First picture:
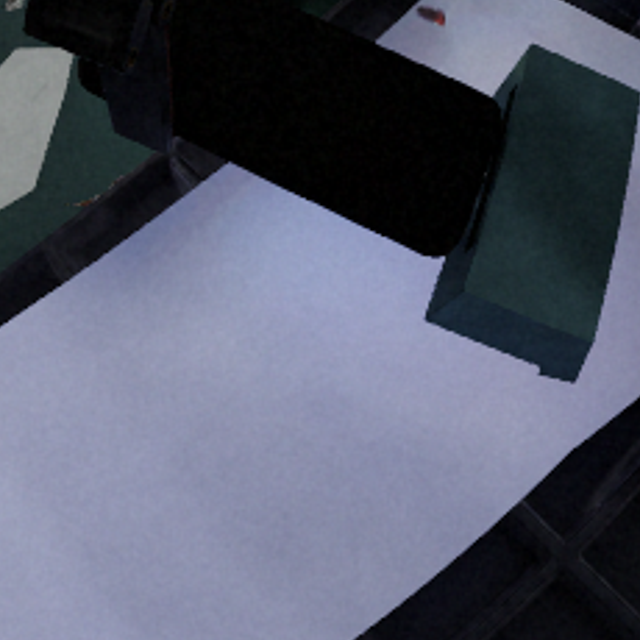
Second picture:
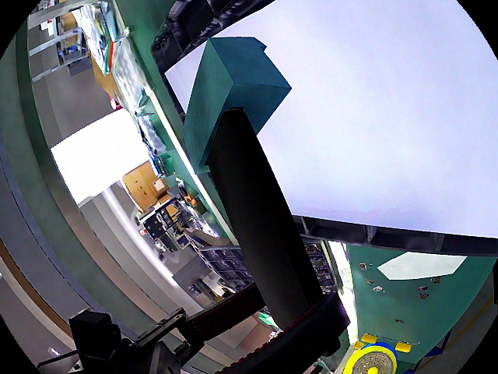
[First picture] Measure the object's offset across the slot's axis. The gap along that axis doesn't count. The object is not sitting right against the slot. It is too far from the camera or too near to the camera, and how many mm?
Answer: Too near to the camera, by 11.2 mm.
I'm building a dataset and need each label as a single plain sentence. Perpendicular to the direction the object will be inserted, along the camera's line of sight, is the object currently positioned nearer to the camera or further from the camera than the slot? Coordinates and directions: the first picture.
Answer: It is positioned nearer to the camera.
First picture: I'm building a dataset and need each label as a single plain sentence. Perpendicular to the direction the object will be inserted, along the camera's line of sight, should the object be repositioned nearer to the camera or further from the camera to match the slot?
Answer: It should be repositioned further from the camera.
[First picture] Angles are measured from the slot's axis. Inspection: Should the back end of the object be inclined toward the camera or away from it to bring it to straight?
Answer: The back end should be inclined 4° toward the camera.
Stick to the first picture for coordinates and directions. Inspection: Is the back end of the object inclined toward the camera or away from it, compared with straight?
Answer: The back end is inclined 4° away from the camera.
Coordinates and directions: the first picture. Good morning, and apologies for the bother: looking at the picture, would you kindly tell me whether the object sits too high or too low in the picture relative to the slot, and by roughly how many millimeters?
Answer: Too low, by 7.2 mm
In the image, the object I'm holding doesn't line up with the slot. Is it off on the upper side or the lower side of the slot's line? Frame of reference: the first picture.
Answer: lower
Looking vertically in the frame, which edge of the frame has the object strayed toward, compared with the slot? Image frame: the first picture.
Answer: The bottom edge
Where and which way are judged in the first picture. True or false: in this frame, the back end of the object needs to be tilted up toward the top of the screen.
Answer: False
